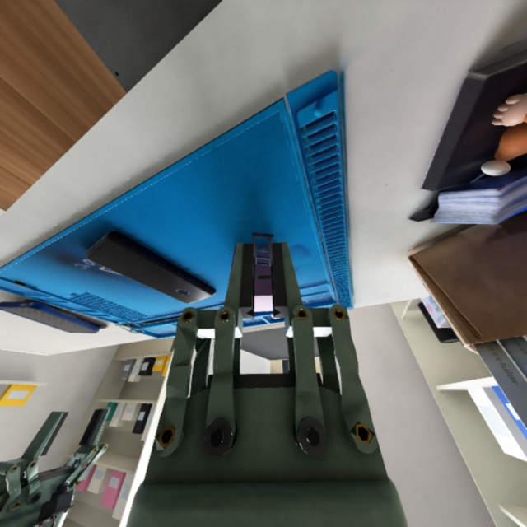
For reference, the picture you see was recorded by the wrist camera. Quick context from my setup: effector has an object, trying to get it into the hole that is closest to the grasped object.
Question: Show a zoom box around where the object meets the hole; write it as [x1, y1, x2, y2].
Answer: [220, 230, 320, 330]
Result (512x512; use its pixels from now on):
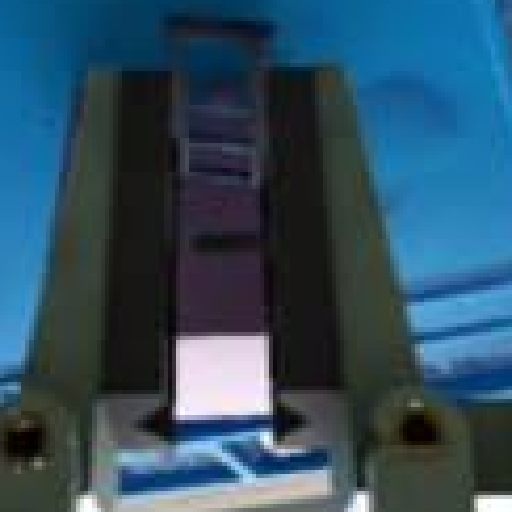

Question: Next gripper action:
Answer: Tilt the object's tail end 3 deg left and 5 deg away from the camera, pivoting on its leading end. Turn it 9 deg counterclockwise, as seen from its tail end. Move the object 6.9 mm away from the camera. Then guide it straight in.

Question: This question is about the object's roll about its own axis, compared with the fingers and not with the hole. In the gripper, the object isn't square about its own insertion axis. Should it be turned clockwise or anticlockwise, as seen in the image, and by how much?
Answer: anticlockwise, 10°

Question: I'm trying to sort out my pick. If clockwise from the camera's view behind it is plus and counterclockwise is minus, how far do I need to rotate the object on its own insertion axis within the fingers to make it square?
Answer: -10°
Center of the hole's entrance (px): [233, 241]
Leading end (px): [222, 175]
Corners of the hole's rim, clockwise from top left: [192, 234], [274, 230], [275, 248], [191, 252]
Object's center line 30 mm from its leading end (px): [213, 59]
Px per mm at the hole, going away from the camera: 4.1
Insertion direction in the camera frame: [0.10, 0.62, 0.78]
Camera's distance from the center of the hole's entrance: 17.7 cm
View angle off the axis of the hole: 34 deg
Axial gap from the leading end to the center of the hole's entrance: 30.8 mm
